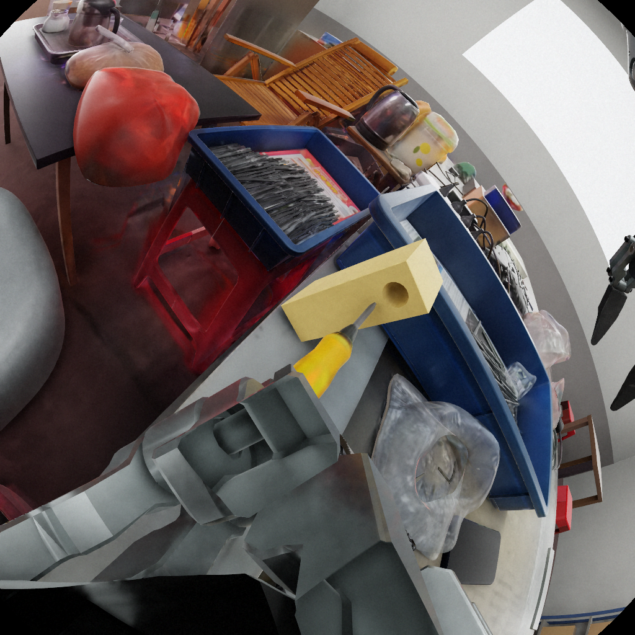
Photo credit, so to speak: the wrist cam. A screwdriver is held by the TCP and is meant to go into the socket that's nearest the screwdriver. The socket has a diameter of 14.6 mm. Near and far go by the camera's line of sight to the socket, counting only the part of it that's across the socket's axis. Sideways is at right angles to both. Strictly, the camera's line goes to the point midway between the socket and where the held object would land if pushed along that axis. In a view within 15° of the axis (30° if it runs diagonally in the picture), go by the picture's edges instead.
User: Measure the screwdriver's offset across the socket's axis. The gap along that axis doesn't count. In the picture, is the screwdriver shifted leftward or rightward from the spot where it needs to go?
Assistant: It's shifted leftward.

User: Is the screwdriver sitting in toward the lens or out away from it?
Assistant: out

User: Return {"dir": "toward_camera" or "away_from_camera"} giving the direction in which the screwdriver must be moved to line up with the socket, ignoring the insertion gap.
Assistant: {"dir": "toward_camera"}
